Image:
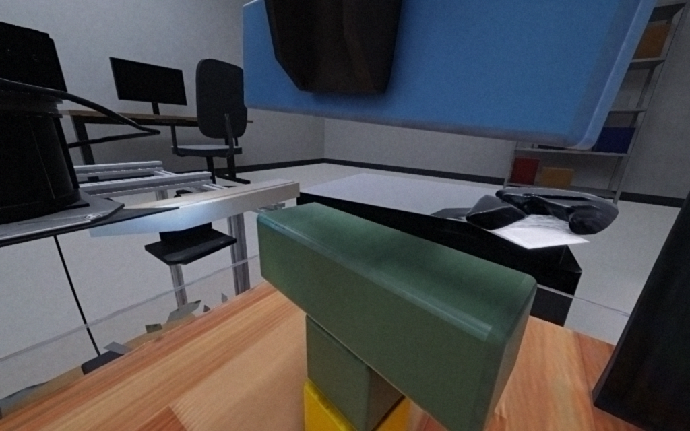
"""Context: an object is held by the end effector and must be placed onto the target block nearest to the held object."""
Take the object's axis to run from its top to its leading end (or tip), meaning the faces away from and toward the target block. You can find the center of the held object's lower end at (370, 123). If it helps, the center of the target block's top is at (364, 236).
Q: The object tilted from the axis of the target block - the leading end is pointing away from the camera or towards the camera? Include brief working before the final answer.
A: Leading end at (370, 123)
10 mm back along its center line: (376, 81)
If it were straight, that would be at (372, 81)
The difference has a component of 0.2 px towards the camera
At about 0.72 px/mm, that's 0.2 / 0.72 = 0.3 mm
Its top leans asin(0.3 / 10) = 2° that way, so its leading end points away from the camera
=> away
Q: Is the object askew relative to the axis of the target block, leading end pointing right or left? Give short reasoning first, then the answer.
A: Leading end at (370, 123)
10 mm back along its center line: (376, 81)
If it were straight, that would be at (372, 81)
The difference has a component of 3.3 px right
At about 3.97 px/mm, that's 3.3 / 3.97 = 0.8 mm
Its top leans asin(0.8 / 10) = 5° that way, so its leading end points left
=> left
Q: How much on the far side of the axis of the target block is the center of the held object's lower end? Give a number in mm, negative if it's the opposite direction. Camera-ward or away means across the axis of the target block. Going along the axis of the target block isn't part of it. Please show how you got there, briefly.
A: Leading end at (370, 123), target block at (364, 236)
Gap along the axis ≈ 33.3 mm
Pushed straight on, it lands at (363, 239)
Its miss has a component of 2.6 px towards the camera
Scale that way ≈ 1.26 px/mm
Offset = 2.6 / 1.26 = 2.1 mm
=> -2.1
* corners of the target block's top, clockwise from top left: (253, 212), (315, 200), (540, 274), (502, 339)
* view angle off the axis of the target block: 67°
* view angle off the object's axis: 90°
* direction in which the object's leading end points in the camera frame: [-0.11, 0.93, 0.34]
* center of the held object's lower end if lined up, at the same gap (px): (370, 123)
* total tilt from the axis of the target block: 5°
